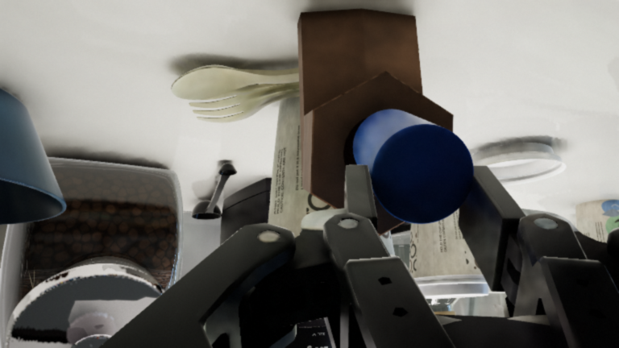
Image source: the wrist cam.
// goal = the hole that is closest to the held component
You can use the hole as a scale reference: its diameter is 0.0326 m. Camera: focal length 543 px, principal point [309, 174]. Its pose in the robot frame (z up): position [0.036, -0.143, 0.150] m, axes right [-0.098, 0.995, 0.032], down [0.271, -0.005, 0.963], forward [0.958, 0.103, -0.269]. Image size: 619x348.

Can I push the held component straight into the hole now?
Not yet. Swing the held component's rear end 5 deg right and 9 deg toward the top of the picture, pivoting on its leading end. Move the held component 1.5 mm left and 2.9 mm toward the bottom of the picture. Then slide it straight in.
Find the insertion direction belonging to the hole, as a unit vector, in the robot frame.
[0.95, 0.00, -0.31]
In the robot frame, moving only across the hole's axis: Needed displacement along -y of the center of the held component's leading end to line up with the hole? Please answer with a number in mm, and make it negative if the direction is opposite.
1.5
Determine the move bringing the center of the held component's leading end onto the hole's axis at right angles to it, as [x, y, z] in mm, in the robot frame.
[0.9, -1.5, 2.8]
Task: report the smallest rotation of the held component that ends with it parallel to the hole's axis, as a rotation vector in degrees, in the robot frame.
[-2, -9, -5]
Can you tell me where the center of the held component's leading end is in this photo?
[390, 146]
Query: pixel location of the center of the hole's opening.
[383, 153]
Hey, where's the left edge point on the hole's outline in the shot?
[343, 153]
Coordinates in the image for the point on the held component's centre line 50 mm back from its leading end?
[415, 169]
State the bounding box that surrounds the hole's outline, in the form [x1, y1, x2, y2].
[343, 113, 422, 193]
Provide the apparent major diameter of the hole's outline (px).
80 px
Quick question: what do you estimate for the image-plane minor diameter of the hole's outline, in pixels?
78 px
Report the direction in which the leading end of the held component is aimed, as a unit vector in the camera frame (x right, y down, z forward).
[-0.01, -0.19, 0.98]
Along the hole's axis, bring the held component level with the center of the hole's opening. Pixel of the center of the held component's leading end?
[386, 146]
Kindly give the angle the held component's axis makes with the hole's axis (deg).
10 deg
